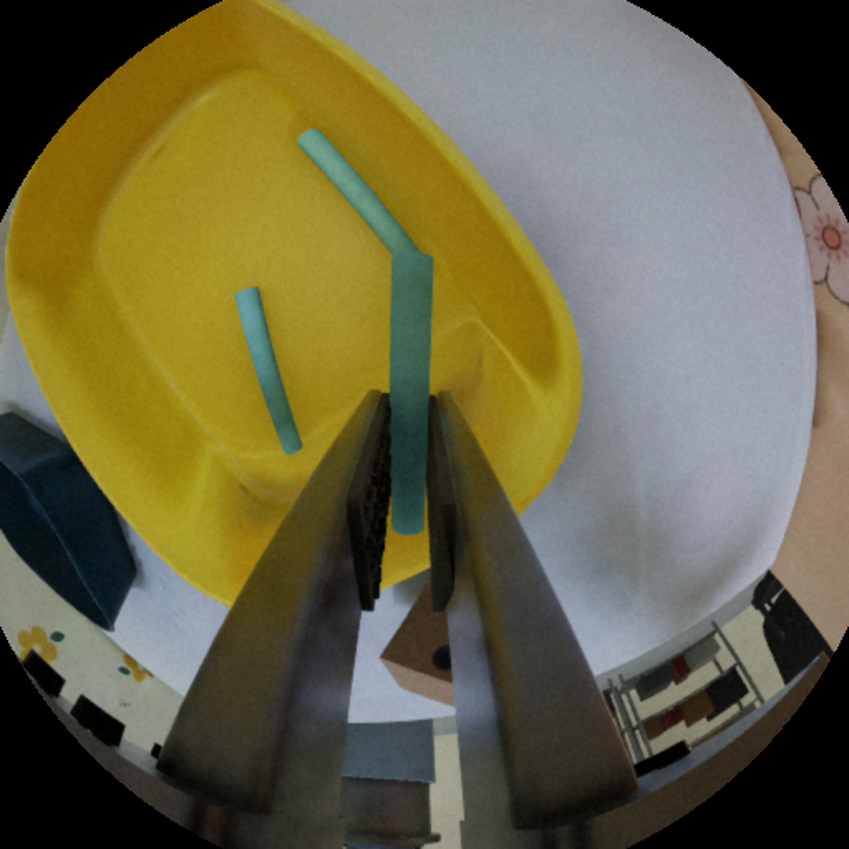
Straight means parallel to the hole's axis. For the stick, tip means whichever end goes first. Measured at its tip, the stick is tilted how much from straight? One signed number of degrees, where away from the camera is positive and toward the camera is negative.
-9°

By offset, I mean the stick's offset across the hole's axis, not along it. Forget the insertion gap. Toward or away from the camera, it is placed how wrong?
Too far away from the camera

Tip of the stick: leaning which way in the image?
Left

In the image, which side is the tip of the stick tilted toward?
Left
